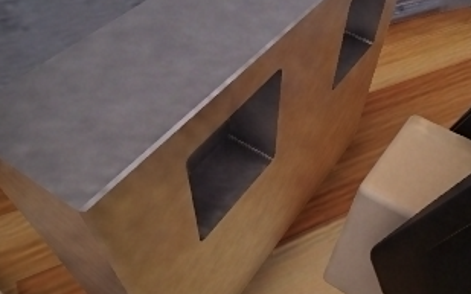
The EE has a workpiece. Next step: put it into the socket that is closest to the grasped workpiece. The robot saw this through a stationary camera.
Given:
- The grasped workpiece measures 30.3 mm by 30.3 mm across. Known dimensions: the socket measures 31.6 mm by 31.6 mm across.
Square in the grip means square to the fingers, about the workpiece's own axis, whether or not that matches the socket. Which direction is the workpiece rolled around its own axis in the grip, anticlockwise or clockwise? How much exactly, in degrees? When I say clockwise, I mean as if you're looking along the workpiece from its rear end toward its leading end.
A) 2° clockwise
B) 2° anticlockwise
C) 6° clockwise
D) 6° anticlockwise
C
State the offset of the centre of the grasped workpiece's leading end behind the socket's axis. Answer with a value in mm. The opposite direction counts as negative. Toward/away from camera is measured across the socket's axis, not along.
5.1
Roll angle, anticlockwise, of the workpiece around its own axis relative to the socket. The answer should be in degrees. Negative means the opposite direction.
-12
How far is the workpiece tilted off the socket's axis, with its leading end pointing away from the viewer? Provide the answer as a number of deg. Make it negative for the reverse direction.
1
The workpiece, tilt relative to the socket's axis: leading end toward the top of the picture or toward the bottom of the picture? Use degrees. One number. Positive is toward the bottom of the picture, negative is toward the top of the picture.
0
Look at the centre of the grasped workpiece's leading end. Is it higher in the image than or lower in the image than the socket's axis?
higher
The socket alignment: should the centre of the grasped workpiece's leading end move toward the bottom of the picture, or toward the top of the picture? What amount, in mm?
down, 6.2 mm
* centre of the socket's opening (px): [239, 158]
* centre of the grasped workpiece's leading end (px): [366, 195]
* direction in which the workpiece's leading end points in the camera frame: [-0.85, -0.46, 0.26]
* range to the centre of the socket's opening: 9.5 cm
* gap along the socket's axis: 27.9 mm
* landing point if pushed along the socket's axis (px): [260, 138]
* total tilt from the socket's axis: 1°
